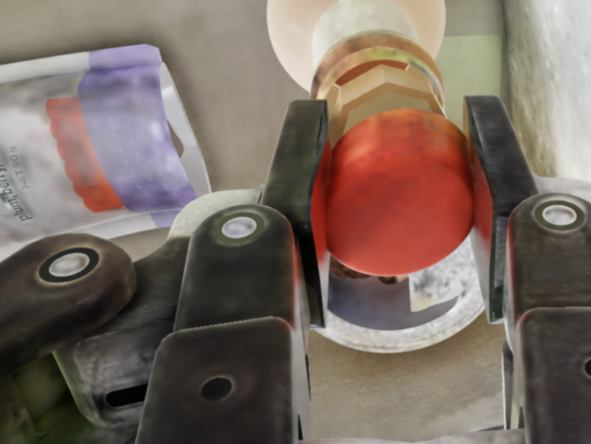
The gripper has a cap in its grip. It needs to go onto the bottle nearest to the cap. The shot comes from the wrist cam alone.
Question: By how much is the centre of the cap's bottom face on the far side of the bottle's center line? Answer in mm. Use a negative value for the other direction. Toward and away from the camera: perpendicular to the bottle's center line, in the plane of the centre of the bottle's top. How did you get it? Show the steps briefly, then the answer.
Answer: Leading end at (398, 172), bottle at (393, 140)
Gap along the axis ≈ 1.9 mm
Pushed straight on, it lands at (397, 167)
Its miss has a component of 27.4 px further from the camera
Scale that way ≈ 5.27 px/mm
Offset = 27.4 / 5.27 = 5.2 mm
Final answer: 5.2

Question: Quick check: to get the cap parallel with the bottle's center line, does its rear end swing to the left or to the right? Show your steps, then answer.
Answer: Leading end at (398, 172)
10 mm back along its center line: (402, 204)
If it were straight, that would be at (405, 199)
The difference has a component of 4.5 px to the left
At about 6.3 px/mm, that's 4.5 / 6.3 = 0.7 mm
Its rear end leans asin(0.7 / 10) = 4° that way, so its leading end points to the right
Final answer: right

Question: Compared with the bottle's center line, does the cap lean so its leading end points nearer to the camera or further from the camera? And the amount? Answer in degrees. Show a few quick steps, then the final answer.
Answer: If it were straight, the cap would be seen about 27° from end-on
It's seen about 31° from end-on
Its rear end leans 31 - 27 = 4° further from the camera, so its leading end points nearer to the camera
Final answer: nearer, 4°
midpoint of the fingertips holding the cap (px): (397, 144)
